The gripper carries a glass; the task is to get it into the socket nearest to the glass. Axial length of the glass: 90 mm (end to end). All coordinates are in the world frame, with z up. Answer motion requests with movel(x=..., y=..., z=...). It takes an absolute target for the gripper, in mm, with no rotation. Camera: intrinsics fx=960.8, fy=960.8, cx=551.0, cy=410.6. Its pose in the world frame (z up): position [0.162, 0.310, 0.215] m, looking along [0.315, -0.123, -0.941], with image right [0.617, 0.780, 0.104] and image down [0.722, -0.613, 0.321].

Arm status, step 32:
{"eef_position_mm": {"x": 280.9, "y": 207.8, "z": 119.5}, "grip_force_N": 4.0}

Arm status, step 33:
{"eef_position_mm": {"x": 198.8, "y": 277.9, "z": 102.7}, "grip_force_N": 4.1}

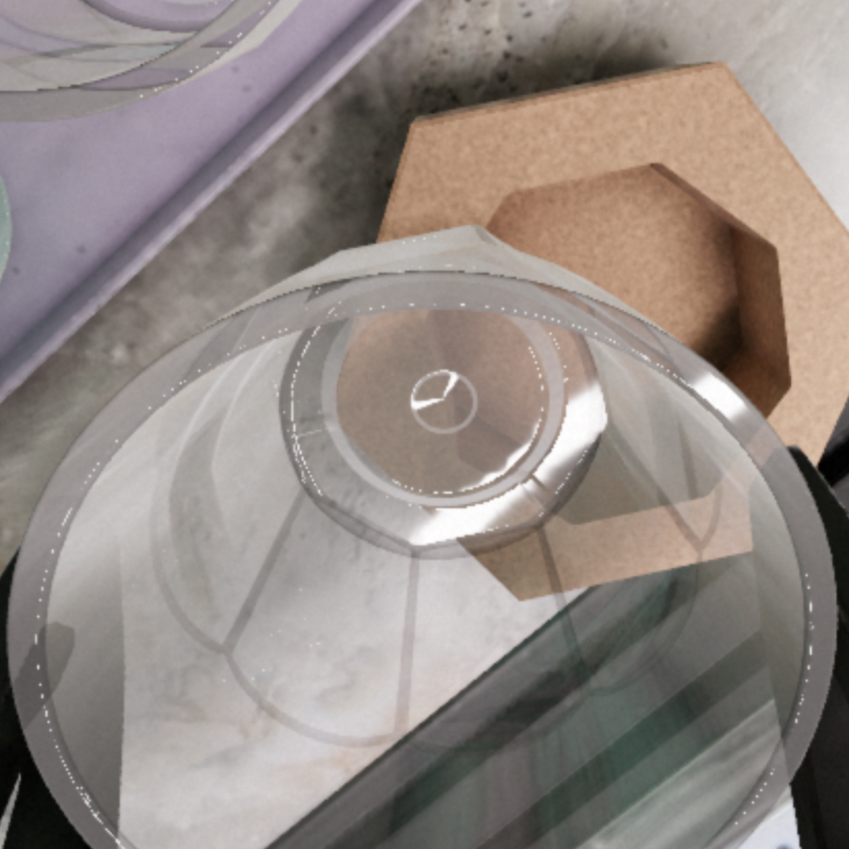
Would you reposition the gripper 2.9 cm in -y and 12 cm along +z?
movel(x=198.8, y=248.9, z=222.7)
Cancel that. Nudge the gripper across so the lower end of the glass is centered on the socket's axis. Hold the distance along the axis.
movel(x=214.2, y=307.8, z=102.7)
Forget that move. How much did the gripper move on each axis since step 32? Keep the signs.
{"x": -82.1, "y": 70.1, "z": -16.8}
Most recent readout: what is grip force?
4.1 N
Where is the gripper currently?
{"x": 198.8, "y": 277.9, "z": 102.7}
